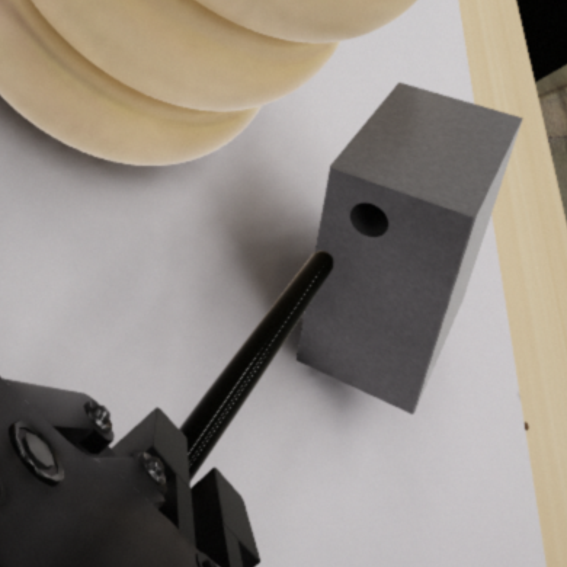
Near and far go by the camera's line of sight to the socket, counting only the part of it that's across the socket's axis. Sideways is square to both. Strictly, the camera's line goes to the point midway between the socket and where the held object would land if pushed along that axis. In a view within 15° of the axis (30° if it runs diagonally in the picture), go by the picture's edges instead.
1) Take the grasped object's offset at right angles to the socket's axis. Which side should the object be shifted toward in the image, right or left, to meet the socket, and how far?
Right, 3.4 mm

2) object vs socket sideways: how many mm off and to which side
3.4 mm, left

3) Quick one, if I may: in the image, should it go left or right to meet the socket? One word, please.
right

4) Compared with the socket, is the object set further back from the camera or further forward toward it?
Further back

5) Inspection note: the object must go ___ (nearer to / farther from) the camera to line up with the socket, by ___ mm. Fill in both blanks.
Nearer to, 3.7 mm
